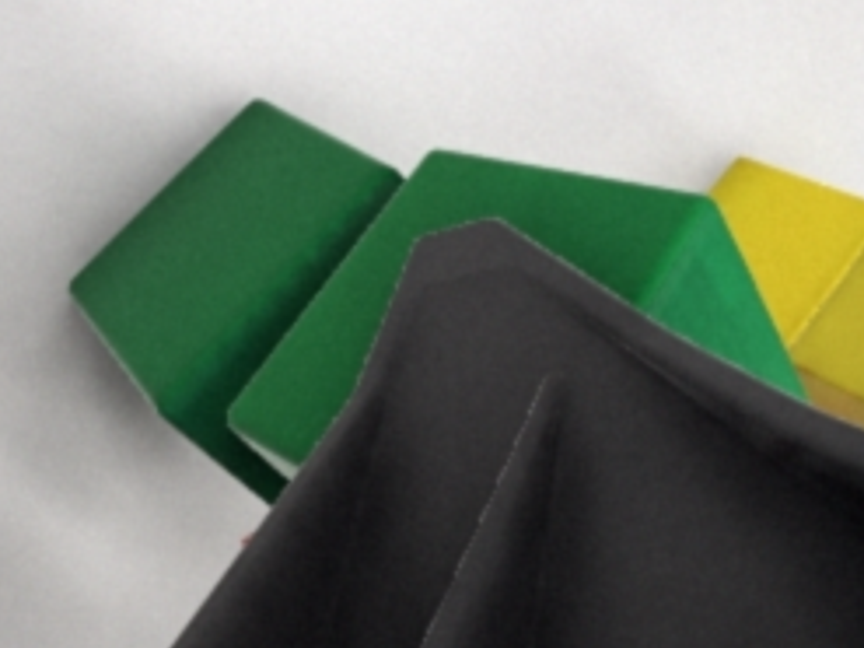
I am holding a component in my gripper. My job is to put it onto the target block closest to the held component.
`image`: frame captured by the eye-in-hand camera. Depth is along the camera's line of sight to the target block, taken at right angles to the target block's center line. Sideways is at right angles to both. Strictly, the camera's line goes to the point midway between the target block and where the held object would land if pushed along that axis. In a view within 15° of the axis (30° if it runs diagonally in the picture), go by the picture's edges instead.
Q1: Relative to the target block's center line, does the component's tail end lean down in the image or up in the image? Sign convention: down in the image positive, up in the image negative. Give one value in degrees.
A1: -12
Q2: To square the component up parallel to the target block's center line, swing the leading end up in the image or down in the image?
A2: up
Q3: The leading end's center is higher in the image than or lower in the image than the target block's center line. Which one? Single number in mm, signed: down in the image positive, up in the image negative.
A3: -5.5
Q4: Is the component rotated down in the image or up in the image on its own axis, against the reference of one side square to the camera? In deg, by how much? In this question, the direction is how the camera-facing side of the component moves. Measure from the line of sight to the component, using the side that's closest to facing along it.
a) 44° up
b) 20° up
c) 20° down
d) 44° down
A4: b
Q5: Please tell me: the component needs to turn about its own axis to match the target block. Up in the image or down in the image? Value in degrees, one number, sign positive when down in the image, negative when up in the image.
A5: +1
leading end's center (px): (416, 374)
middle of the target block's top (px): (371, 385)
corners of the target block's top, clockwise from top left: (397, 168), (545, 357), (348, 568), (158, 413)
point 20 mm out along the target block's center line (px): (442, 444)
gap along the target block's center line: 6.5 mm
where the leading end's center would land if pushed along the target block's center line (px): (393, 357)
